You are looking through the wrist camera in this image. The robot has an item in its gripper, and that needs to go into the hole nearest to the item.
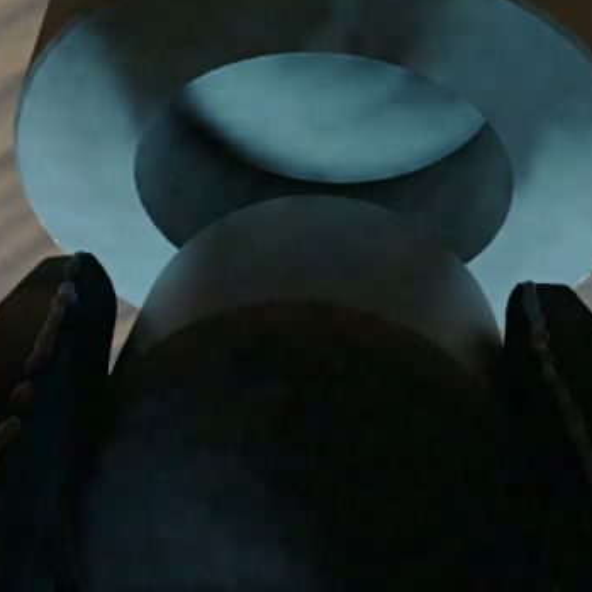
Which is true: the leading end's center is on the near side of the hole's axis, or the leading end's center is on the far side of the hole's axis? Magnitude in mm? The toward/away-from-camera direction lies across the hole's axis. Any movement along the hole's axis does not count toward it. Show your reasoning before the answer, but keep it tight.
Leading end at (316, 377), hole at (322, 189)
Gap along the axis ≈ 20.6 mm
Pushed straight in, it lands at (329, 191)
Its miss has a component of 1.7 px to the far side
Scale that way ≈ 6.65 px/mm
Offset = 1.7 / 6.65 = 0.3 mm
Answer: Far side, 0.3 mm

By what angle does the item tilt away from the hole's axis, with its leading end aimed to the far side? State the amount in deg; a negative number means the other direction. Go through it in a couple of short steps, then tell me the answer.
If it were straight, the item would be seen about 58° from end-on
It's seen about 23° from end-on
Its tail end leans 58 - 23 = 35° to the near side, so its leading end points to the far side
Answer: 35
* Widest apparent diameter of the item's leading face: 377 px
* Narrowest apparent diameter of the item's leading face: 354 px
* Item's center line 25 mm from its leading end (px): (298, 530)
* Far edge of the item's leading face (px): (301, 551)
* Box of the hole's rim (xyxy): [134, 52, 512, 300]
